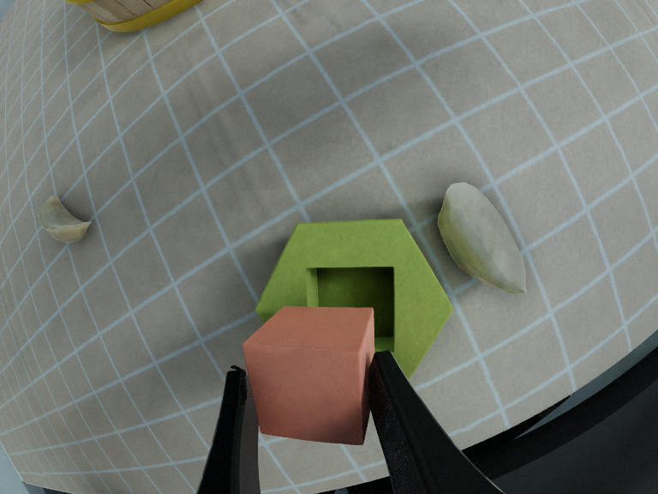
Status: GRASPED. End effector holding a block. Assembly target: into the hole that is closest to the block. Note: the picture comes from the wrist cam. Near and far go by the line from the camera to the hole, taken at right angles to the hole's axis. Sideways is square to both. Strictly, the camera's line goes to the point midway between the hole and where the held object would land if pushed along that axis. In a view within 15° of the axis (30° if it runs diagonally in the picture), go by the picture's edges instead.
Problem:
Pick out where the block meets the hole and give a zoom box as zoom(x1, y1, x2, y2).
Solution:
zoom(220, 200, 460, 440)
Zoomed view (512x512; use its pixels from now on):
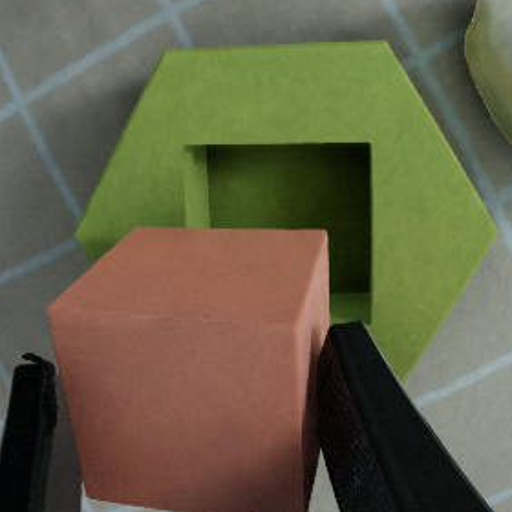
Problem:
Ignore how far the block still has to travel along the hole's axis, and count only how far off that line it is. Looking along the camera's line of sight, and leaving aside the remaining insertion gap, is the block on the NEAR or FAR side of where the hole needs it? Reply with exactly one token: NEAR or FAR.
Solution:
FAR
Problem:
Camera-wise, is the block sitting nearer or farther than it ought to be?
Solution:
farther
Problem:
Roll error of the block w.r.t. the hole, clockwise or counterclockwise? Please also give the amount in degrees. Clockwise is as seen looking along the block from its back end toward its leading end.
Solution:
counterclockwise, 1 degree
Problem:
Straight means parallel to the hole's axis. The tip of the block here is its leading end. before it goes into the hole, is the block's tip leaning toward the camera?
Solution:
yes
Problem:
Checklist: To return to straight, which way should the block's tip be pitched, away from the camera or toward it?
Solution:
The tip should be pitched 8° away from the camera.
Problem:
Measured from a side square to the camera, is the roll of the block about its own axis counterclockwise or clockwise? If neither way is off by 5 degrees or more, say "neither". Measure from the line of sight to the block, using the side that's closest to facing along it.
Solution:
counterclockwise
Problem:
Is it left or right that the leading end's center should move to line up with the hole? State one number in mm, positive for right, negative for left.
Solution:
0.5
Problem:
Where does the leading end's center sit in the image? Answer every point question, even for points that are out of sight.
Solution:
[235, 316]
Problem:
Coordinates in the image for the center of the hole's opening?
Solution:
[278, 237]
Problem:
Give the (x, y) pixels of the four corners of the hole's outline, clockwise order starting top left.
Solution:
[182, 145], [371, 140], [372, 326], [190, 324]
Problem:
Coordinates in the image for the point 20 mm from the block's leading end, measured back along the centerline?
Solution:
[205, 373]
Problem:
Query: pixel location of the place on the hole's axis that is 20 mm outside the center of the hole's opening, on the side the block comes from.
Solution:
[264, 265]
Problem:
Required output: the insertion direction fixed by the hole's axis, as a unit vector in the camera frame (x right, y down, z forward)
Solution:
[0.18, -0.03, 0.98]
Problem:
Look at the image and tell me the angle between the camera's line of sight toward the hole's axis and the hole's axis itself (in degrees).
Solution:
15 degrees
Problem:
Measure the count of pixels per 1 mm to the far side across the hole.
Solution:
5.1
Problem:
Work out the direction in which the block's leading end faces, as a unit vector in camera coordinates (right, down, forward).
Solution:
[0.23, -0.16, 0.96]
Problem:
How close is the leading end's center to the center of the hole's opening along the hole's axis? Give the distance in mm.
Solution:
Hard to tell when looking along the axis: about 1 to 15 mm. A side view would help.
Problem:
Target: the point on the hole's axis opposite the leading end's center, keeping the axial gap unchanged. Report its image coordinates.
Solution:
[272, 249]
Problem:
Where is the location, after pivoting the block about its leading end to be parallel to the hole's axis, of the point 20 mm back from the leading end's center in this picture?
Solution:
[212, 359]
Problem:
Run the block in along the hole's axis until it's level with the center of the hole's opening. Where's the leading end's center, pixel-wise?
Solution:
[242, 301]
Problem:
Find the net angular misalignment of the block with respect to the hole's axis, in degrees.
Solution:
8 degrees
